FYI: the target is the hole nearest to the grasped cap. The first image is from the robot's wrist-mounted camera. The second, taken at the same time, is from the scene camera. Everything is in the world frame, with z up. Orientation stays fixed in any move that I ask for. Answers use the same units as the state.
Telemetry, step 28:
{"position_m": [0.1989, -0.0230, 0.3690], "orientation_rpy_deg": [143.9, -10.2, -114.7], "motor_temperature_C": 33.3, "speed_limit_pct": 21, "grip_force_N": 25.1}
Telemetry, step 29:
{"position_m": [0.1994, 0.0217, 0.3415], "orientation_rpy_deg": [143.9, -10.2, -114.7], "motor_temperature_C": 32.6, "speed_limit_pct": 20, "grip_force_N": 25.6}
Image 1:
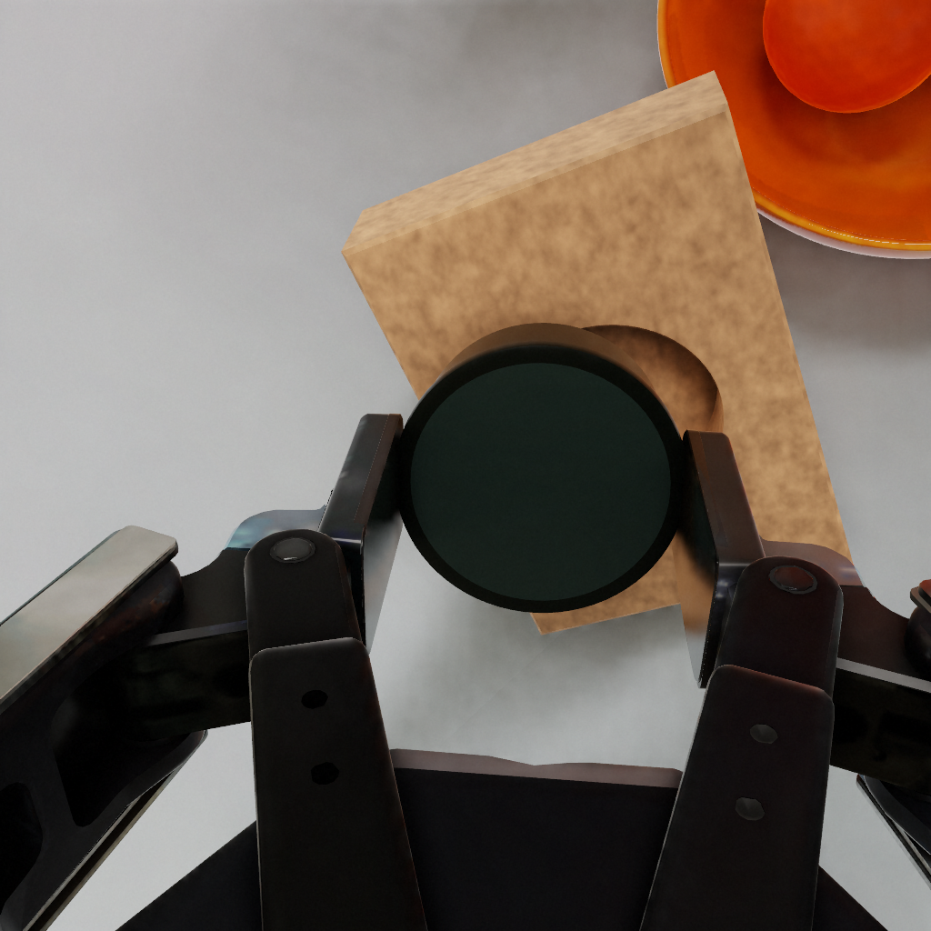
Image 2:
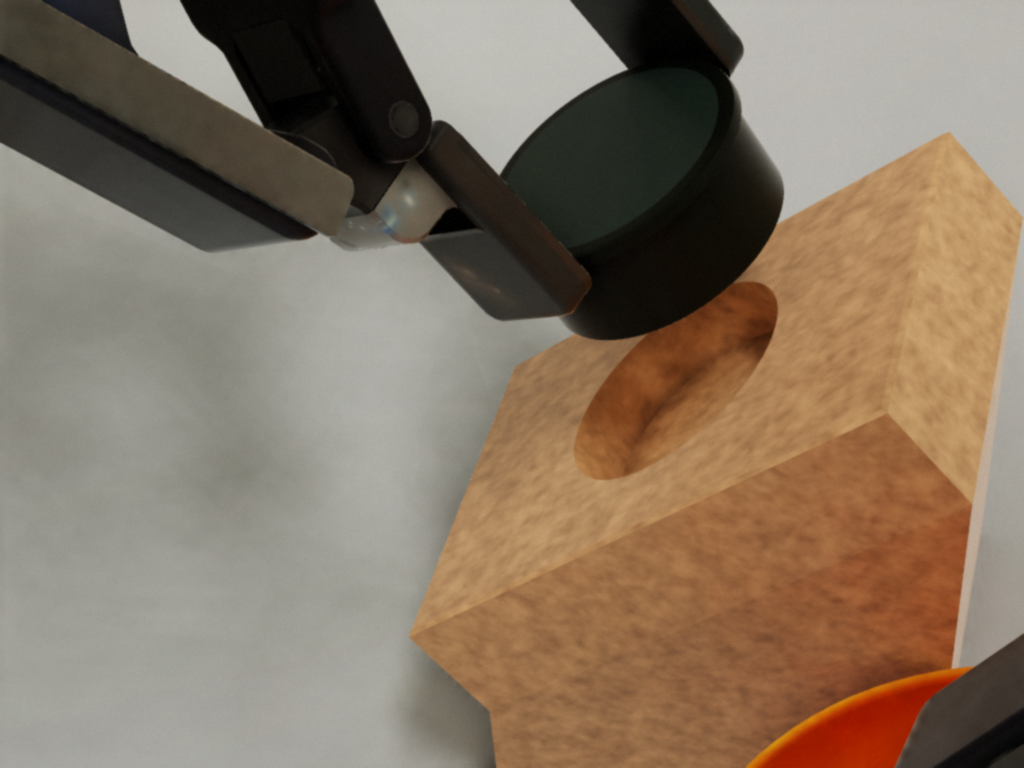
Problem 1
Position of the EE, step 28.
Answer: [0.1989, -0.0230, 0.3690]
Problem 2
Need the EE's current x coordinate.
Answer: 0.1994
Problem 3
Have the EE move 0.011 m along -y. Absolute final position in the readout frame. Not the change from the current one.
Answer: [0.1994, 0.0107, 0.3415]
